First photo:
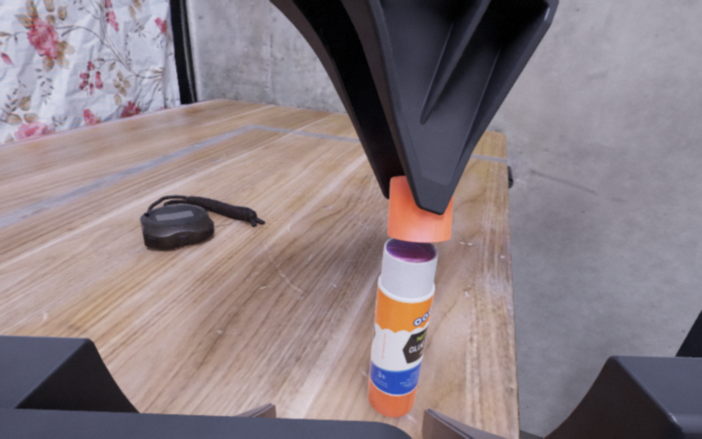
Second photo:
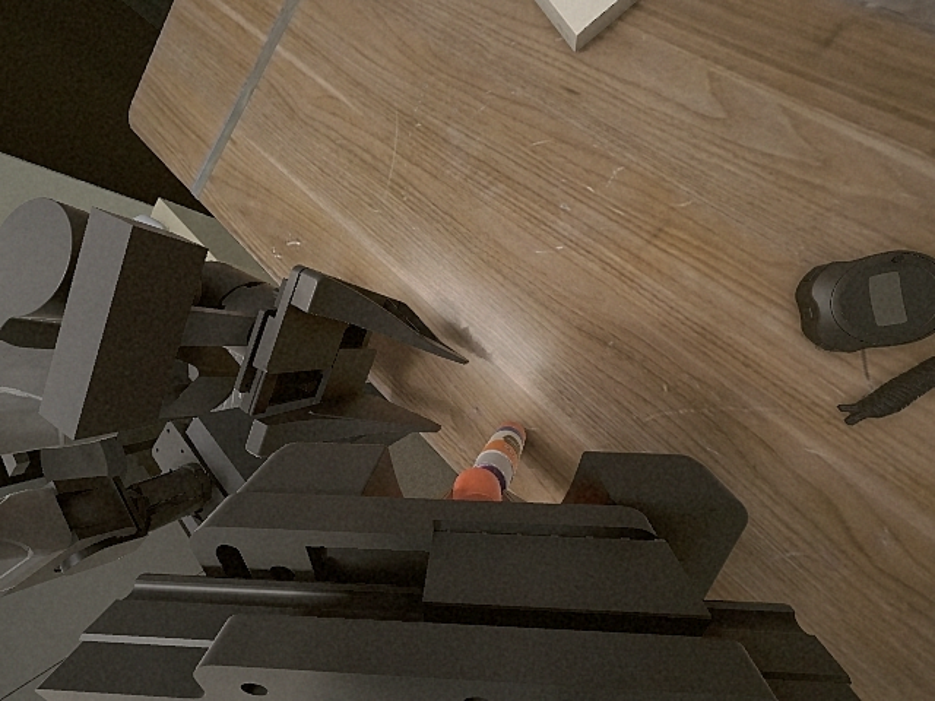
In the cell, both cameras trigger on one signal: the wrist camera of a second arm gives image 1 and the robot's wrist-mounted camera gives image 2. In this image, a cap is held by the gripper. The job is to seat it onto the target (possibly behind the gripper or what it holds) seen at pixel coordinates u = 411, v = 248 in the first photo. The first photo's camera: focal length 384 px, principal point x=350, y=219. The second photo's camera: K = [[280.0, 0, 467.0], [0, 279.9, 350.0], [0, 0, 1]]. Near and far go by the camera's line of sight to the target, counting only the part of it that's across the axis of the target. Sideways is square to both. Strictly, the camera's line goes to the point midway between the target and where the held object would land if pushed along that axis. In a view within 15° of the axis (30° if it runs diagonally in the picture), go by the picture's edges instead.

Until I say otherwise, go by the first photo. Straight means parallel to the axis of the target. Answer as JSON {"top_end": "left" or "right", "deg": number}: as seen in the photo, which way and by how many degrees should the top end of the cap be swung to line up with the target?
{"top_end": "right", "deg": 5}

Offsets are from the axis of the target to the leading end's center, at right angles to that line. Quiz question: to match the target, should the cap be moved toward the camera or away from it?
Away from it

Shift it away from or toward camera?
Away

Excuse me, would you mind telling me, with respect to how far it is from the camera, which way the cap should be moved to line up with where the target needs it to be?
Farther from the camera

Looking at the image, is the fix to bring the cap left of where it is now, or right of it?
The fix is to bring it left.

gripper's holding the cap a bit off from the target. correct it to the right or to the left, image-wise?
to the left

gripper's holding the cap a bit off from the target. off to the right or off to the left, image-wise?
to the right

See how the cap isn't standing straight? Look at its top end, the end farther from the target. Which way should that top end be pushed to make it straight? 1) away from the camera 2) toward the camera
2

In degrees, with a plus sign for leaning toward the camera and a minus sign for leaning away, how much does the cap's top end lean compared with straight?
-15°
